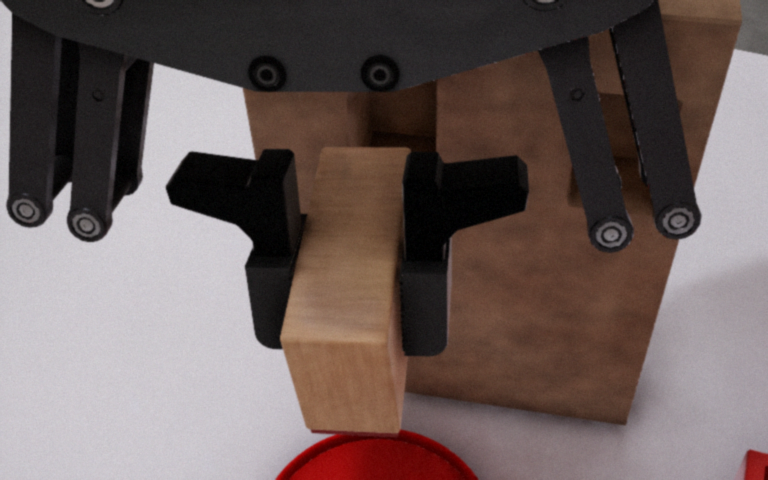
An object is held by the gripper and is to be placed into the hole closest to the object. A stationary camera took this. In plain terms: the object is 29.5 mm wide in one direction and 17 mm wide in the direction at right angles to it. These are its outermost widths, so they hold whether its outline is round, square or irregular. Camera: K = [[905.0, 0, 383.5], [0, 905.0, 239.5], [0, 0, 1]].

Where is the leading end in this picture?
(373, 200)

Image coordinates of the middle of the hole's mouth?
(392, 133)

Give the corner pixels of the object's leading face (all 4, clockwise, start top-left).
(321, 145), (411, 145), (420, 250), (340, 249)

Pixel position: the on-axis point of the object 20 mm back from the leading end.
(361, 278)

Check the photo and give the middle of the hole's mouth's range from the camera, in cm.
20.3 cm

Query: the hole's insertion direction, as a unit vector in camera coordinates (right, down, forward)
[0.20, -0.71, 0.68]

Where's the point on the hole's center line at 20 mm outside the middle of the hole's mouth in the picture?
(373, 193)

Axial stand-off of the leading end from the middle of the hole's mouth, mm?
27.3 mm

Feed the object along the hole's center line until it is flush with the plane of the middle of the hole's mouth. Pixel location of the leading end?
(399, 116)

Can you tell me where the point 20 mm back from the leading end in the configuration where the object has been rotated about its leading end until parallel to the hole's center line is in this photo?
(350, 275)

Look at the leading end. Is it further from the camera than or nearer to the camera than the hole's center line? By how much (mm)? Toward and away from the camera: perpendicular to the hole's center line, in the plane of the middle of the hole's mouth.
5.3 mm nearer

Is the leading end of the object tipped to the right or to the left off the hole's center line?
left

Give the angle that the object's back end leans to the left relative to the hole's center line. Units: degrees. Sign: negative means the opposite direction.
-6

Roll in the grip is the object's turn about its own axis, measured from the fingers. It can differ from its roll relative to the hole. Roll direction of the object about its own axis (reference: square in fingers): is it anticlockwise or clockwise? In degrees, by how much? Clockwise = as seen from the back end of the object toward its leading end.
1° anticlockwise

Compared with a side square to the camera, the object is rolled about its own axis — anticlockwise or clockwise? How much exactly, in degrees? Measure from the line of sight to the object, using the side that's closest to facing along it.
12° anticlockwise

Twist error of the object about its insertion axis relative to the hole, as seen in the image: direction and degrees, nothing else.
counterclockwise 3°
